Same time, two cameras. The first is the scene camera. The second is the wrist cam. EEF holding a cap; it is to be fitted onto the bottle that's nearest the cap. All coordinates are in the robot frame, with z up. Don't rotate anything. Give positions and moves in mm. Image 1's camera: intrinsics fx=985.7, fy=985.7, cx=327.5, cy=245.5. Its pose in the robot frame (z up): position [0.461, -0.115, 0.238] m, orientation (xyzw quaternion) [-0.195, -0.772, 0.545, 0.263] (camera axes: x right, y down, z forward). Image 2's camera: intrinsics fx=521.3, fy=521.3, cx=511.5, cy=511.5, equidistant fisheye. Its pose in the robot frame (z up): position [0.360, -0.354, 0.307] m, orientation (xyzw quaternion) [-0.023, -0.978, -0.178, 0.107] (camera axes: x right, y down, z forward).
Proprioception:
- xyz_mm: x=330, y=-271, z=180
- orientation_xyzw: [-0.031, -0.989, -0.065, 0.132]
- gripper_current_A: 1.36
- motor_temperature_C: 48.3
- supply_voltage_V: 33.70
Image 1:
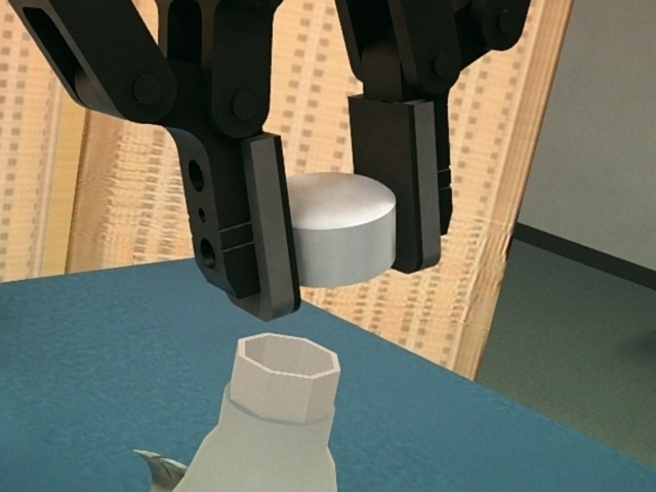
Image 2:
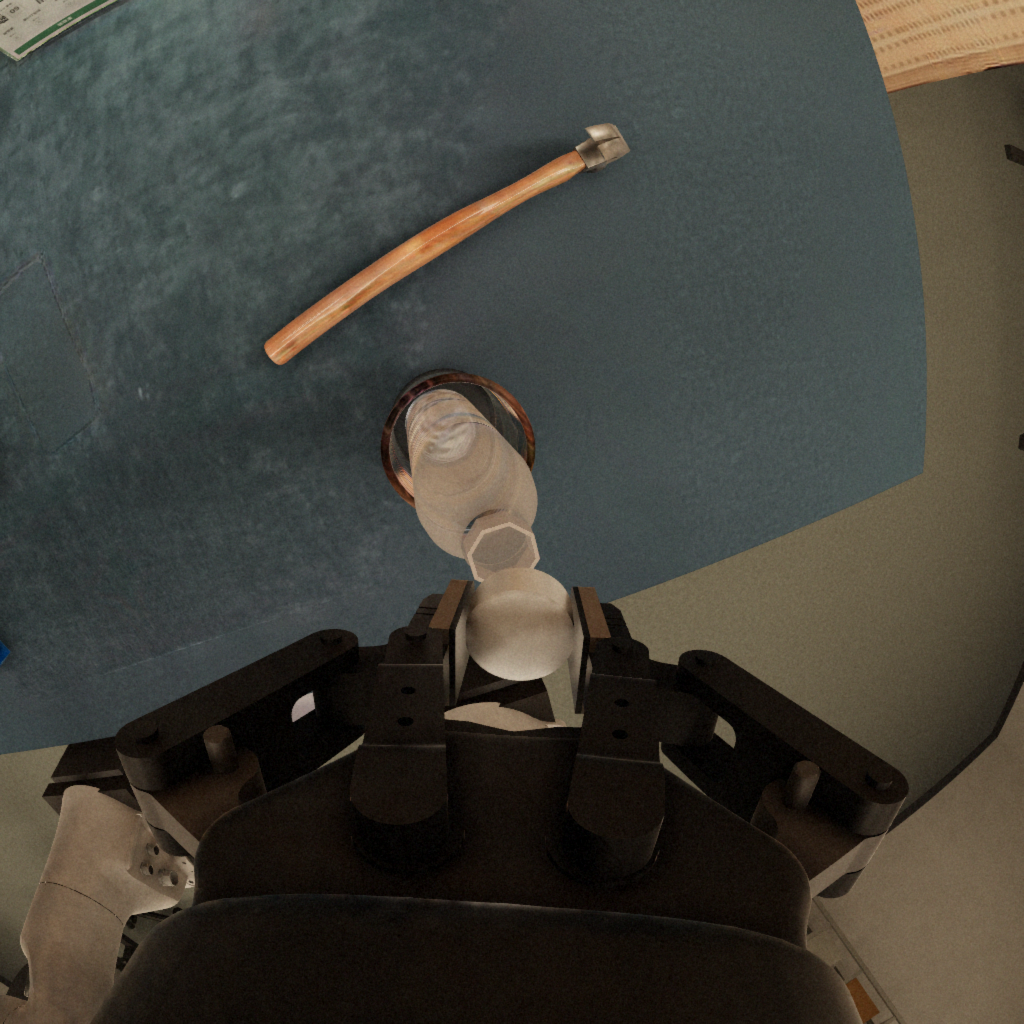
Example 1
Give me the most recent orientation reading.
[-0.031, -0.989, -0.065, 0.132]
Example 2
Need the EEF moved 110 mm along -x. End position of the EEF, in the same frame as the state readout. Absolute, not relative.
x=220, y=-271, z=180
